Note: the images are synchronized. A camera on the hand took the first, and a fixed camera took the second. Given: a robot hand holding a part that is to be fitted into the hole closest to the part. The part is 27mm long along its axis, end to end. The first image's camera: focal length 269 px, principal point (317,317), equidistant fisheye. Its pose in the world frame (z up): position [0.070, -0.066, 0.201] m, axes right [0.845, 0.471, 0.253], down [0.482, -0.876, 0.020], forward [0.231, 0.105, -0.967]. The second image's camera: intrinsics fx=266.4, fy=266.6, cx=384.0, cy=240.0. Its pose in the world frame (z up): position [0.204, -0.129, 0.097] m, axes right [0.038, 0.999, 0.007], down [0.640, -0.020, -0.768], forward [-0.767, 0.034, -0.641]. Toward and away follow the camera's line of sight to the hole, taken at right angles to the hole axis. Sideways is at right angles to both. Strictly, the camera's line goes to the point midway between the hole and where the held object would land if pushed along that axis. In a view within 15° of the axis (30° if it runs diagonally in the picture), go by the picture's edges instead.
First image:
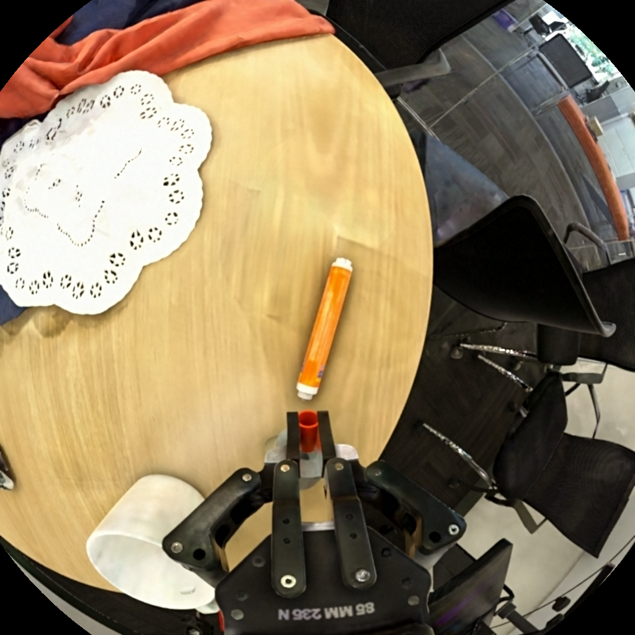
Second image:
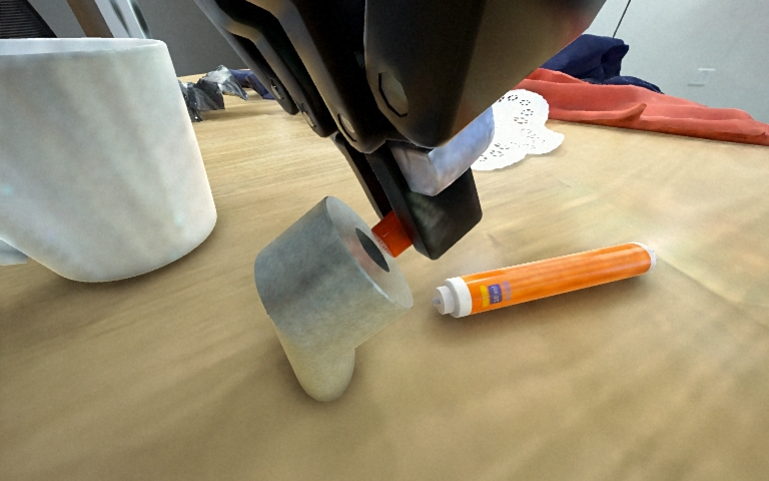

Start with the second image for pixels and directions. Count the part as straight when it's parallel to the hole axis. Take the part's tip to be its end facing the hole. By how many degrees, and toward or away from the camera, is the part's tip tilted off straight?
19 degrees, toward the camera.
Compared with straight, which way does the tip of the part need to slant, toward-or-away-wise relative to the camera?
Away from the camera
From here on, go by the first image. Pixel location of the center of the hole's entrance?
(306,449)
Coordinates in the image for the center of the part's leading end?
(307,447)
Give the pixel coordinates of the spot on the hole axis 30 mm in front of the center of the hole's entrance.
(321,427)
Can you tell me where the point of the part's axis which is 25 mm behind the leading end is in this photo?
(308,421)
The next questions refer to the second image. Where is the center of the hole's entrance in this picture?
(372,249)
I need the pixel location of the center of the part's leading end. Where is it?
(382,244)
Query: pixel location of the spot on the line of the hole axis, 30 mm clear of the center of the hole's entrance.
(454,187)
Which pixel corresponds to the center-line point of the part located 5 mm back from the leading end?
(394,234)
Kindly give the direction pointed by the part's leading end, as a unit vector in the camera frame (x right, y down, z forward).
[-0.76, 0.63, -0.17]
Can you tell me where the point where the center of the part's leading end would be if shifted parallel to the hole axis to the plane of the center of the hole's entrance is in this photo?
(373,250)
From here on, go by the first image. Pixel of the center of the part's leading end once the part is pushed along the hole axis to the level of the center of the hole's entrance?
(306,449)
